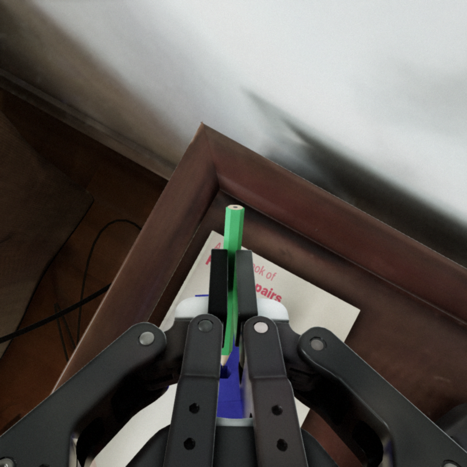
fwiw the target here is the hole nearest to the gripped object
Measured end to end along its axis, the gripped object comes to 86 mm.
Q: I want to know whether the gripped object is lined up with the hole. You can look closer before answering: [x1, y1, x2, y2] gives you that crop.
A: [160, 320, 260, 420]
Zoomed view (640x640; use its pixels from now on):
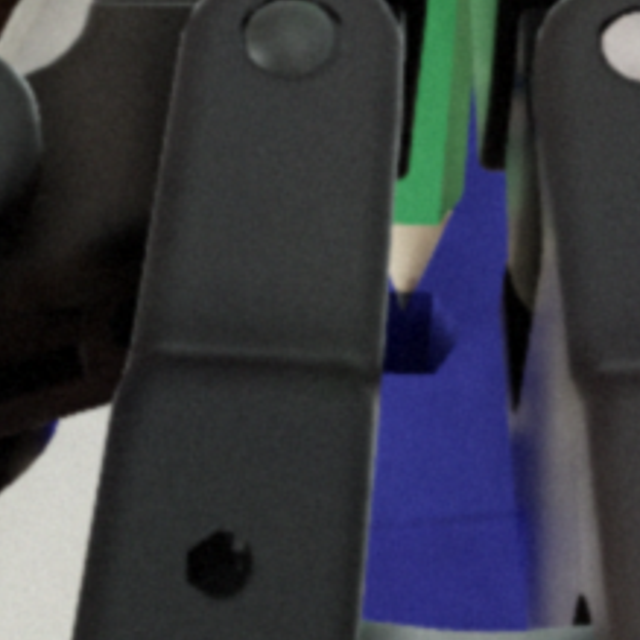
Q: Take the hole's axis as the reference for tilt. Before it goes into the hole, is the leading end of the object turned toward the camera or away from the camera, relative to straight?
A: toward
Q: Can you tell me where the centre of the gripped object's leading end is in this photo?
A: (403, 309)
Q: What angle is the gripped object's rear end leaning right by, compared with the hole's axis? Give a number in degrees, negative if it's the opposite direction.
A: 0
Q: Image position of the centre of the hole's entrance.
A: (406, 332)
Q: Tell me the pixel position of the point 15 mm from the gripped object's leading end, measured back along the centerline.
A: (414, 155)
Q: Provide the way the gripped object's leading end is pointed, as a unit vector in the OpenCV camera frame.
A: [-0.07, 0.92, 0.38]
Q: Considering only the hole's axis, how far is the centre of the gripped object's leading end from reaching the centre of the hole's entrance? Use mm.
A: 2 mm
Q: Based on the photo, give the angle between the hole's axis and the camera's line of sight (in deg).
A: 39
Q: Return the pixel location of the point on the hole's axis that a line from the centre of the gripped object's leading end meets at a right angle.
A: (407, 311)
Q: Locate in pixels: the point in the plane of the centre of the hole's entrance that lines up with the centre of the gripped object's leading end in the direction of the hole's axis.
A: (401, 330)
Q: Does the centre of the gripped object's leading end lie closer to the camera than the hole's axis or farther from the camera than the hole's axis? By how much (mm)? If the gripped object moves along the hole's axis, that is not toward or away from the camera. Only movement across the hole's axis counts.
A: 0 mm
